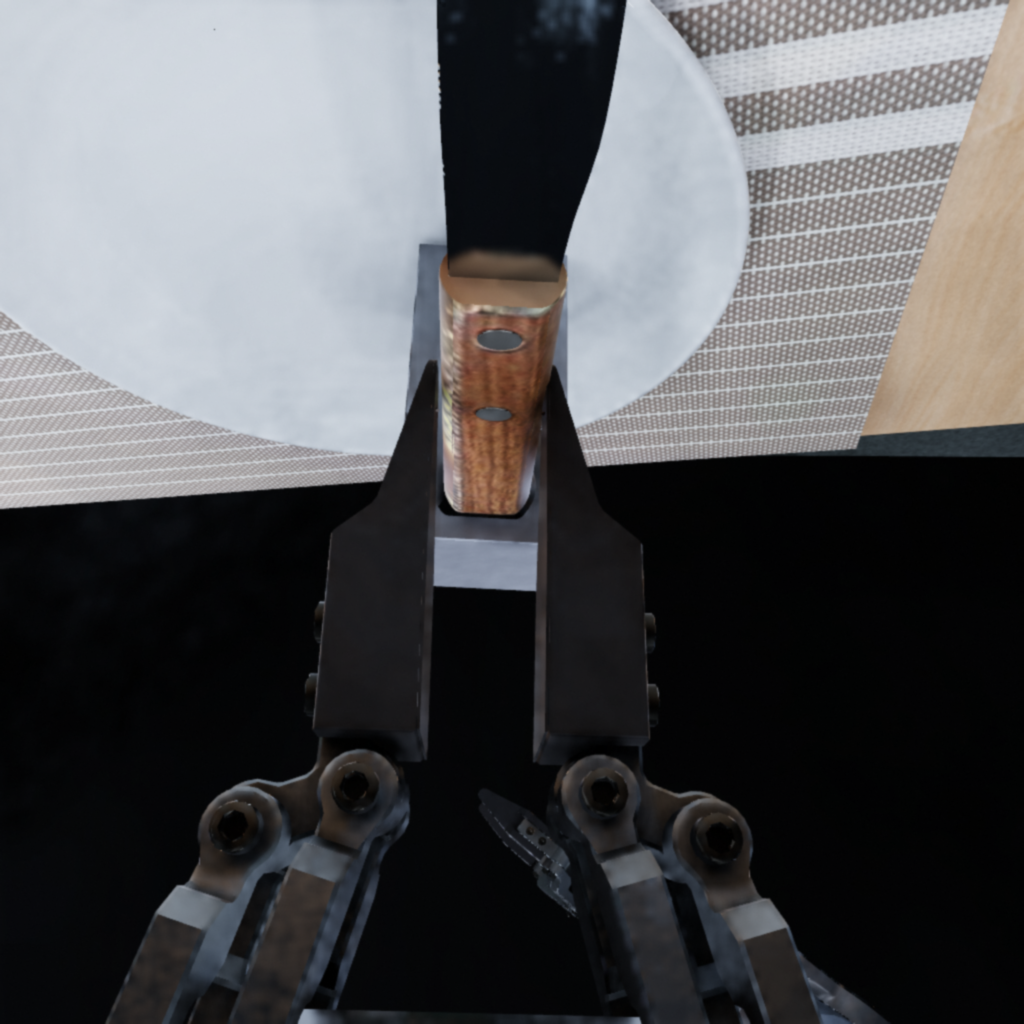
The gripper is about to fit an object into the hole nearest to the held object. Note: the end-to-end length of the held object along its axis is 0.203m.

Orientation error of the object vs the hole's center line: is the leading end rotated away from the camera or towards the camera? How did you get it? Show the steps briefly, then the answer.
Leading end at [486, 490]
50 mm back along its center line: [493, 412]
If it were straight, that would be at [502, 372]
The difference has a component of 39.1 px towards the camera
At about 4.91 px/mm, that's 39.1 / 4.91 = 8.0 mm
Its rear end leans asin(8.0 / 50) = 9° that way, so its leading end points away from the camera
Final answer: away
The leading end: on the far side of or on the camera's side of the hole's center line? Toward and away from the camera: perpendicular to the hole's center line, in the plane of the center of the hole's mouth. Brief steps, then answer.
Leading end at [486, 490], hole at [483, 483]
Gap along the axis ≈ 2.1 mm
Pushed straight in, it lands at [486, 493]
Its miss has a component of 10.1 px towards the camera
Scale that way ≈ 3.88 px/mm
Offset = 10.1 / 3.88 = 2.6 mm
Final answer: camera's side
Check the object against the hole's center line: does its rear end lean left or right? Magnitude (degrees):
1° left
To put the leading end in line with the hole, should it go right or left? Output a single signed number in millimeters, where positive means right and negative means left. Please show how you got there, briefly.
Leading end at [486, 490], hole at [483, 483]
Gap along the axis ≈ 2.1 mm
Pushed straight in, it lands at [486, 493]
Its miss has a component of 4.2 px right
Scale that way ≈ 4.28 px/mm
Offset = 4.2 / 4.28 = 1.0 mm
Final answer: -1.0
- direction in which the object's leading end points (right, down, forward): [-0.05, 0.24, 0.97]
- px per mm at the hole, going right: 4.3
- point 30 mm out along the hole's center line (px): [491, 420]
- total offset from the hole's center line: 2.8 mm
